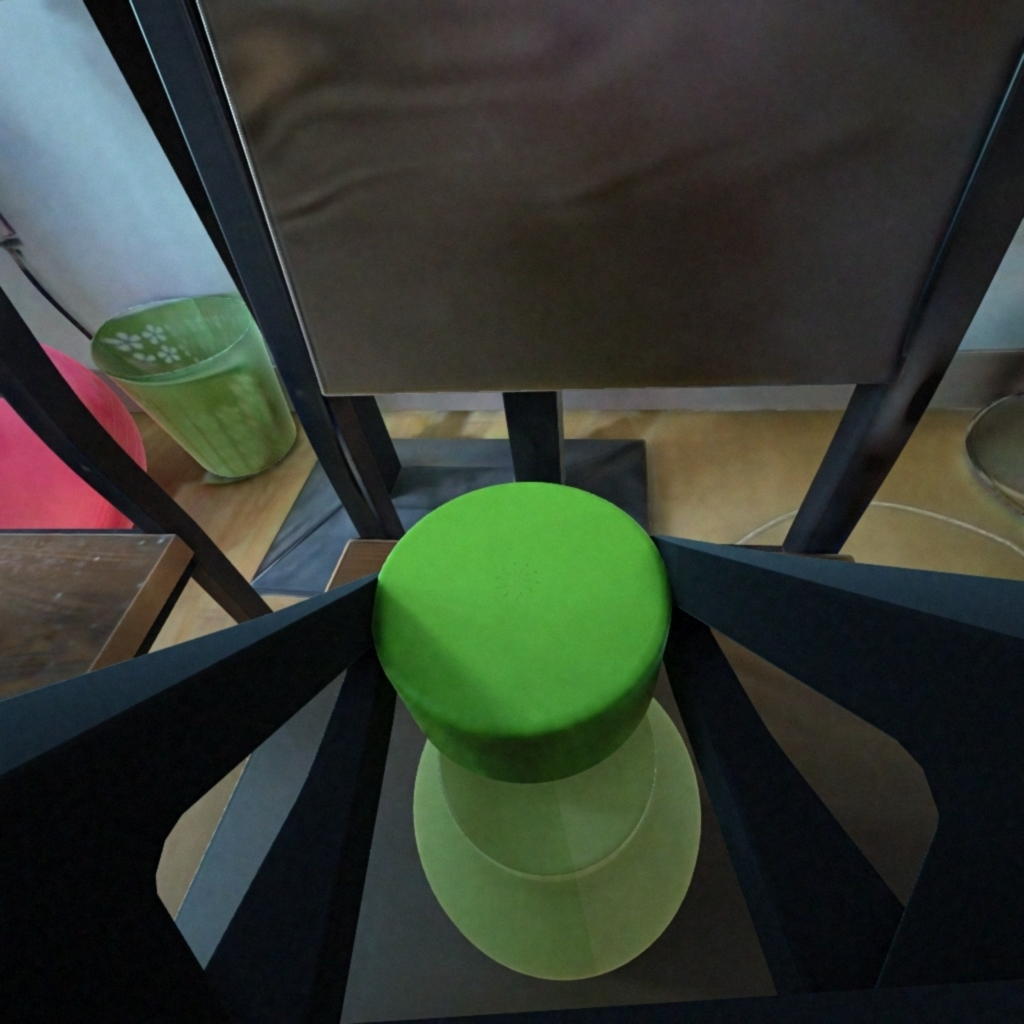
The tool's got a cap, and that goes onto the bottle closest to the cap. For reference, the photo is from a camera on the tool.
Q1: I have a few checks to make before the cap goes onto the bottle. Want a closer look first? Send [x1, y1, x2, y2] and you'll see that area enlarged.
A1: [130, 404, 750, 1024]
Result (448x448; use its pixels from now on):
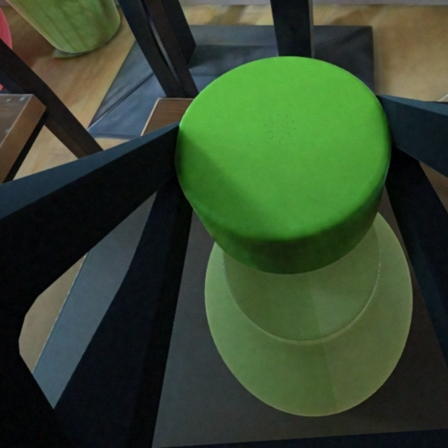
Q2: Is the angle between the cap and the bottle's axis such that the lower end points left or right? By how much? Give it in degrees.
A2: 1° left
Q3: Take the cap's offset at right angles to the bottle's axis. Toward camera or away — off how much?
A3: 14 mm away from the camera.
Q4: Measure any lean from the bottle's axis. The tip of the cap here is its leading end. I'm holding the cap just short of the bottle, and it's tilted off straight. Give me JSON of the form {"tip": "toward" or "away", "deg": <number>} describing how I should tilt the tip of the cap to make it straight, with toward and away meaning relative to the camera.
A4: {"tip": "away", "deg": 3}
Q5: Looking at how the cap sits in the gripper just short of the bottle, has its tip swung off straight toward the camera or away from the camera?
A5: Its tip has swung 3° toward the camera.
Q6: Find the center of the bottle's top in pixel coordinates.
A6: (298, 243)
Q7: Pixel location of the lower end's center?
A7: (287, 175)
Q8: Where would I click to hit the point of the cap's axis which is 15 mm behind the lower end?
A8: (282, 144)
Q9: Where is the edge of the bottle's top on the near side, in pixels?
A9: (317, 339)
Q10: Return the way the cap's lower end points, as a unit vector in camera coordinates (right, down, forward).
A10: [0.10, 0.69, 0.72]
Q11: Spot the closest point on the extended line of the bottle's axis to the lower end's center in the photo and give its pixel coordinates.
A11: (296, 230)
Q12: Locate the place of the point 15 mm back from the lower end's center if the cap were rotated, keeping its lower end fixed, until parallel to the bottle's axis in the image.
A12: (282, 147)
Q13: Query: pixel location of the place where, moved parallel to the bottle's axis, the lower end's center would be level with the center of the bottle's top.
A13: (290, 192)
